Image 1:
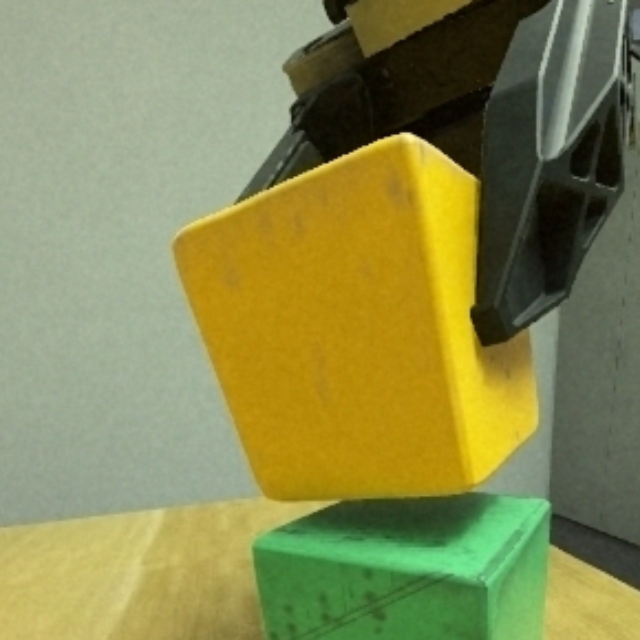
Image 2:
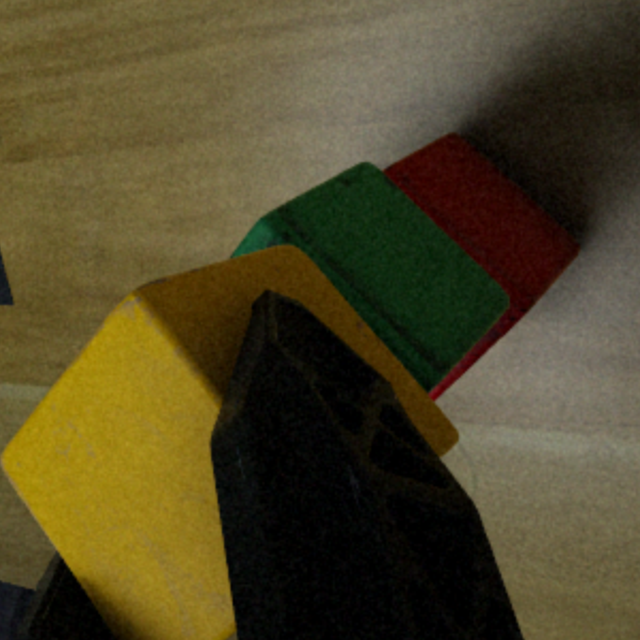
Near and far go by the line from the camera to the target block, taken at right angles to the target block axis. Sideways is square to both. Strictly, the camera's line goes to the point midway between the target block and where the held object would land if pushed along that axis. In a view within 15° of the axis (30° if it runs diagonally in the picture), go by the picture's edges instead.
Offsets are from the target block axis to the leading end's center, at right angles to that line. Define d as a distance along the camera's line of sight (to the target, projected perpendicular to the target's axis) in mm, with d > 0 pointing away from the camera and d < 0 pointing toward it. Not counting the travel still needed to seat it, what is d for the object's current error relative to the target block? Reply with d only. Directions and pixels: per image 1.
8.6

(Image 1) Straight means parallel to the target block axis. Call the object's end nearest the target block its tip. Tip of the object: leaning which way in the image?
Right

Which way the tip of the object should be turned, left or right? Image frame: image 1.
It should be turned to the left.

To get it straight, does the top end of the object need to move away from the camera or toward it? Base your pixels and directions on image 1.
Away

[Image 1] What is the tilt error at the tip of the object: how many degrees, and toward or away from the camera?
2° away from the camera
